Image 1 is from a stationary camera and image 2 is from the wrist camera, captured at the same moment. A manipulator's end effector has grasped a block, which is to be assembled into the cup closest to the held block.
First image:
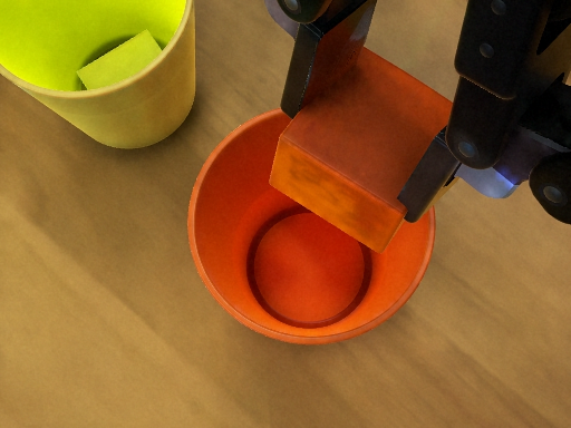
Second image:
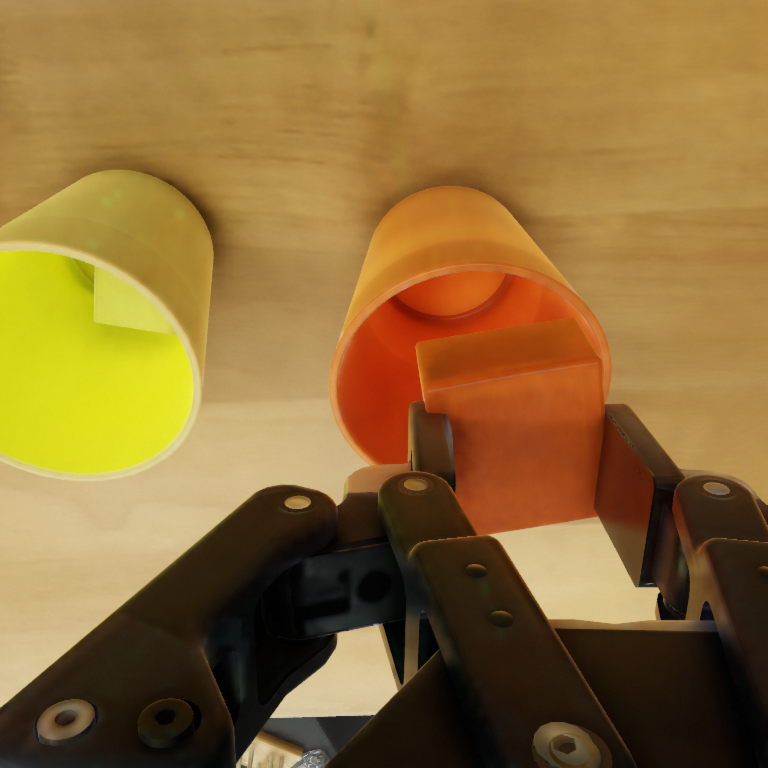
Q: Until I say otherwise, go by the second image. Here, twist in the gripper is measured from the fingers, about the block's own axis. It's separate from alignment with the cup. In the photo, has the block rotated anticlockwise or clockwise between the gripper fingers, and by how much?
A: It has rotated 10.1° anticlockwise between the fingers.
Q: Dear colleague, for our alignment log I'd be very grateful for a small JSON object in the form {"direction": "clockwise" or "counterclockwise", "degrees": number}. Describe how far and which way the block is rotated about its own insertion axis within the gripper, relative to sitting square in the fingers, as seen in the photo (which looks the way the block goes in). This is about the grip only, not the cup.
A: {"direction": "counterclockwise", "degrees": 10.1}
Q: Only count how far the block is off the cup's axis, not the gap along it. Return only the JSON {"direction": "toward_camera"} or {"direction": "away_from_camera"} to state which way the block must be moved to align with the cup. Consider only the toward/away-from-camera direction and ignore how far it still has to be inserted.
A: {"direction": "away_from_camera"}
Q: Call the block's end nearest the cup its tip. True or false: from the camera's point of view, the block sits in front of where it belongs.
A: True
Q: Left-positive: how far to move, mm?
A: 8 mm
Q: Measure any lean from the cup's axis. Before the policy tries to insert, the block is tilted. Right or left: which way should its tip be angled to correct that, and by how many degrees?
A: Right, 2.3 degrees
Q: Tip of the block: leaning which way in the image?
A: Left
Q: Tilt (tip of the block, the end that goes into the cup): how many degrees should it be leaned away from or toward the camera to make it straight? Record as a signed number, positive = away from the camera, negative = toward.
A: -12.2°
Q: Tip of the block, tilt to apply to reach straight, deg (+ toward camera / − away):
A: 12.2°
